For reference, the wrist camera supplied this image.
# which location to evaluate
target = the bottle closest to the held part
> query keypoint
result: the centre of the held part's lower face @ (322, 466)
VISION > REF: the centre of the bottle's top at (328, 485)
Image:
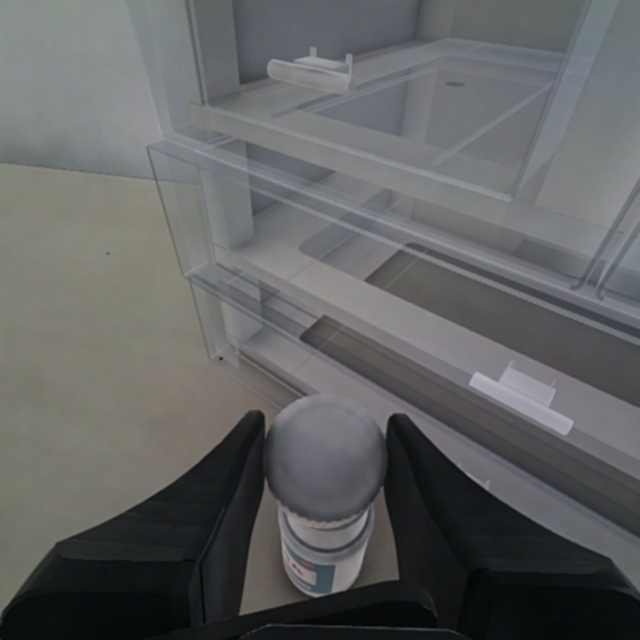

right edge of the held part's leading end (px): (378, 471)
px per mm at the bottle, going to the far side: 2.8
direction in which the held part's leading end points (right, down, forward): [-0.04, 0.53, 0.85]
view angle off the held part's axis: 12.5°
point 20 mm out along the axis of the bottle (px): (331, 456)
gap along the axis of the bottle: 17.0 mm
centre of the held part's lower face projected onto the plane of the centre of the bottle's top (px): (321, 490)
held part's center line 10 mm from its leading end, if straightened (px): (323, 450)

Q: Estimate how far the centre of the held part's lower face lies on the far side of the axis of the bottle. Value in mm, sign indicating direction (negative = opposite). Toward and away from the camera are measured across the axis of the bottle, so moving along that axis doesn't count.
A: -2.0

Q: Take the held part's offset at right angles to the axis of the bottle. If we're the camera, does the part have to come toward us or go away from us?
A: away from us

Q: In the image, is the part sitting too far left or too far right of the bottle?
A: Left

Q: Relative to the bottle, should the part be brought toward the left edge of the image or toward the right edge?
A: It should be brought toward the right edge.

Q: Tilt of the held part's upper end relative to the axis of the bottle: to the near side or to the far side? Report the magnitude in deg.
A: 15.0° to the near side

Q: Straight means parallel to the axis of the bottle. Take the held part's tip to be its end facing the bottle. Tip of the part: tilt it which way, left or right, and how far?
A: 2.0° to the right

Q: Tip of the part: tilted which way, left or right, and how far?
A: 2.0° to the left
